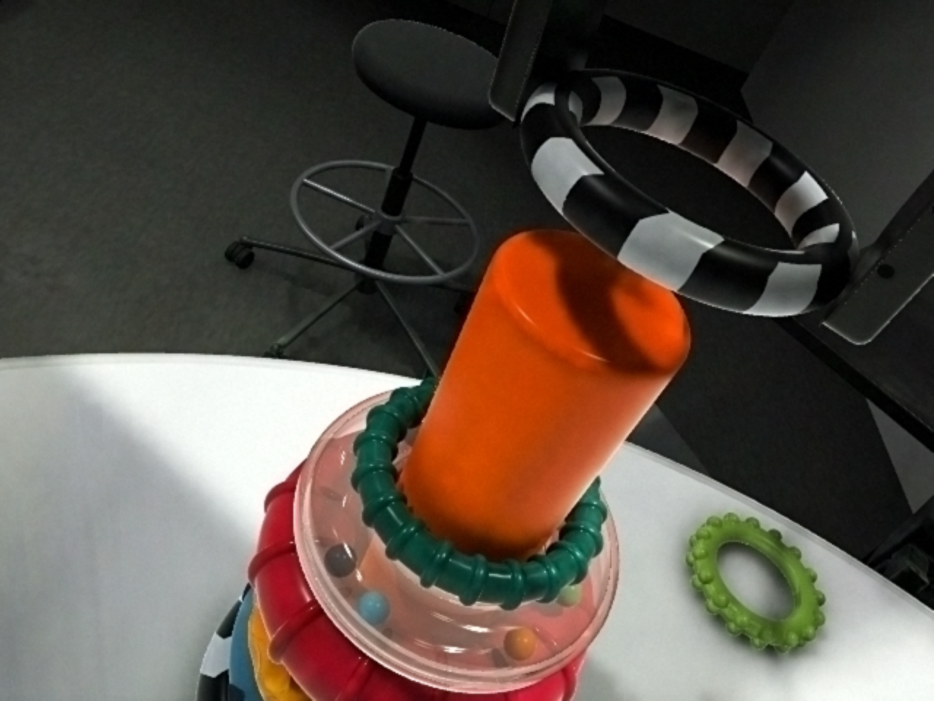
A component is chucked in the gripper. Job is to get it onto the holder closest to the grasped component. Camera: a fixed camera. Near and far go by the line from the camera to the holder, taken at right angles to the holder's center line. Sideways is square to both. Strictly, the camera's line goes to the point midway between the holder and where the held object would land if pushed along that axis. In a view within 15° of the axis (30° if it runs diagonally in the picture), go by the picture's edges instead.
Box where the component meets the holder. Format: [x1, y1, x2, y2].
[450, 0, 930, 480]
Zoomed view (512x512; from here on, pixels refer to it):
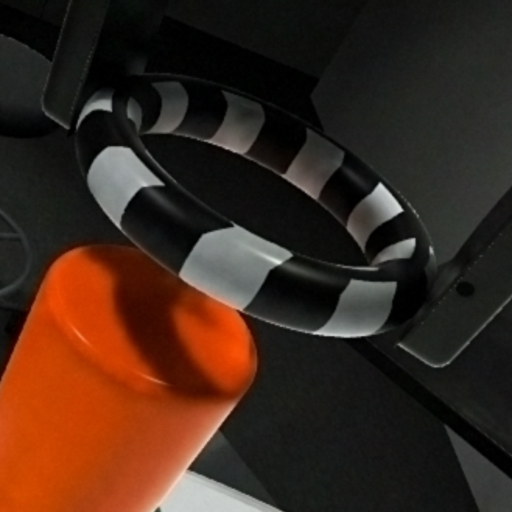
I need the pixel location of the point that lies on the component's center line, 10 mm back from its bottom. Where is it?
[272, 168]
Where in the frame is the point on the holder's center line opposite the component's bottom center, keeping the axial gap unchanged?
[212, 216]
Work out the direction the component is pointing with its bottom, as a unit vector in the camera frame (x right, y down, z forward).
[-0.33, 0.69, 0.64]
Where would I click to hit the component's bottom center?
[240, 220]
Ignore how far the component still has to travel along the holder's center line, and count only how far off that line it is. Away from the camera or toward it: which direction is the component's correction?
Toward the camera.
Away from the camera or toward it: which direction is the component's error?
Away from the camera.
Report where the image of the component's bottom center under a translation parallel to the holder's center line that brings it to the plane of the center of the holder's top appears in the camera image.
[185, 310]
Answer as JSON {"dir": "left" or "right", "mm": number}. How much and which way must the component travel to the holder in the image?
{"dir": "left", "mm": 4.2}
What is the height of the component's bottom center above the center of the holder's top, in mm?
19.5 mm
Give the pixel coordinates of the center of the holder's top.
[158, 308]
